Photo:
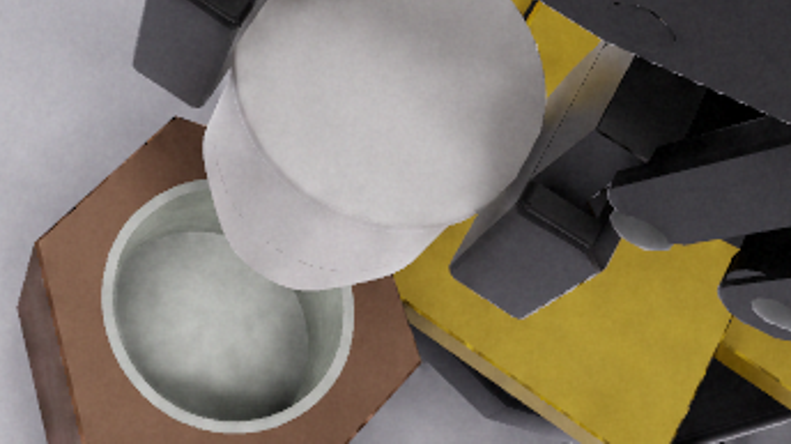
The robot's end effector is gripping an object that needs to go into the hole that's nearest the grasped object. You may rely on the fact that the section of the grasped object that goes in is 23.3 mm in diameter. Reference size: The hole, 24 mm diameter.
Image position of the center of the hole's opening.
[229, 300]

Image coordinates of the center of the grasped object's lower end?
[320, 173]

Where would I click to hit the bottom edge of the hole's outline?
[232, 422]

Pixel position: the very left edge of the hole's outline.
[111, 296]

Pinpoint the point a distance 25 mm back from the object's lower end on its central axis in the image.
[388, 75]

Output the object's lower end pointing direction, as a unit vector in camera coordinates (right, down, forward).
[-0.11, 0.45, 0.89]

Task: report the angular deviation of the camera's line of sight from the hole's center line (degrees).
18°

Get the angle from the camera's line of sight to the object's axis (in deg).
23°

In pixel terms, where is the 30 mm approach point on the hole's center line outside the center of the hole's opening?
[295, 211]

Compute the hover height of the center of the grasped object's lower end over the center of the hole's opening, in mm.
16 mm

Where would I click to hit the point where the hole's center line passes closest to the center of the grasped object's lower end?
[262, 256]

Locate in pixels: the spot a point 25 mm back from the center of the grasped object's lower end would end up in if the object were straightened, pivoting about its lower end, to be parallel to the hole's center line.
[394, 73]

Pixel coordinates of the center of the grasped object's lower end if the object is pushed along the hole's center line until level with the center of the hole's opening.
[283, 224]

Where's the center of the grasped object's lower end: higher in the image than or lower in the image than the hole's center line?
higher

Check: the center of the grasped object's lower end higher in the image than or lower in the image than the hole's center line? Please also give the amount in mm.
higher, 8 mm

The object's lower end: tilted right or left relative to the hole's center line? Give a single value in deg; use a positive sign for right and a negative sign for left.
1

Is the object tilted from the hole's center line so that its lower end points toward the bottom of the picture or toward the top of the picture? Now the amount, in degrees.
up, 1°

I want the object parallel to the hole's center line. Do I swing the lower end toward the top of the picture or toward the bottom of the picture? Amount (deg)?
down, 1°

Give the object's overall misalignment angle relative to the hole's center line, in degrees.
1°
